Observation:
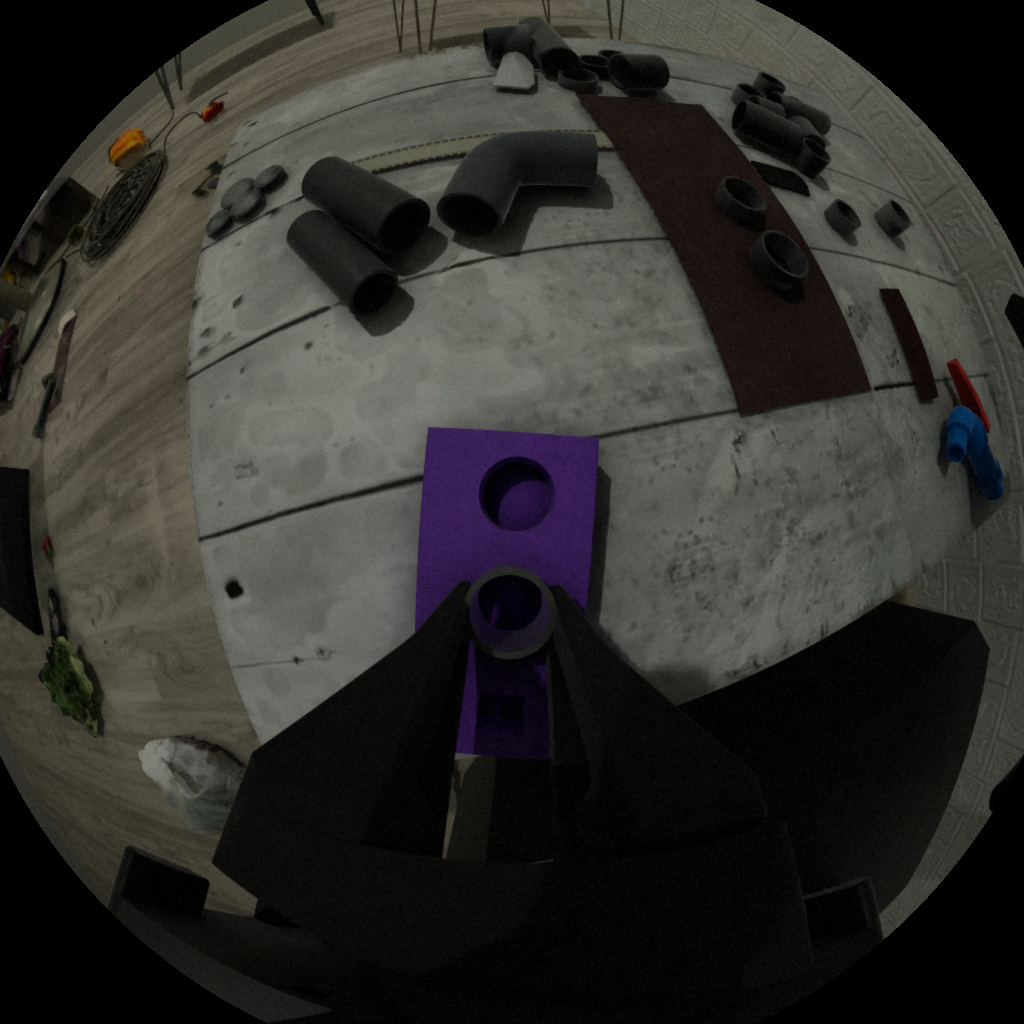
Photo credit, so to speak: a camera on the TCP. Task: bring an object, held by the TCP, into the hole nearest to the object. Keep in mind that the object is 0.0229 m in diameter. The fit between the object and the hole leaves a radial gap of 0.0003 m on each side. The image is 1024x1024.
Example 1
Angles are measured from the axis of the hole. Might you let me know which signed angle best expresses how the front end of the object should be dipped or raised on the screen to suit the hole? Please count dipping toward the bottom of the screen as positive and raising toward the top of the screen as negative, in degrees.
-4°
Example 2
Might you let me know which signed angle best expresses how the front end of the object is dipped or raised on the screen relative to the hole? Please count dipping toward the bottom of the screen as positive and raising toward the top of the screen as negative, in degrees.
+4°
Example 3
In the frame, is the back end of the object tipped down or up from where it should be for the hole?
up
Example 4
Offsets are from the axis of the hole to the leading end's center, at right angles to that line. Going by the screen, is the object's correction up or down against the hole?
The correction is down on the screen.
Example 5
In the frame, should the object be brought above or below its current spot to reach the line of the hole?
Below
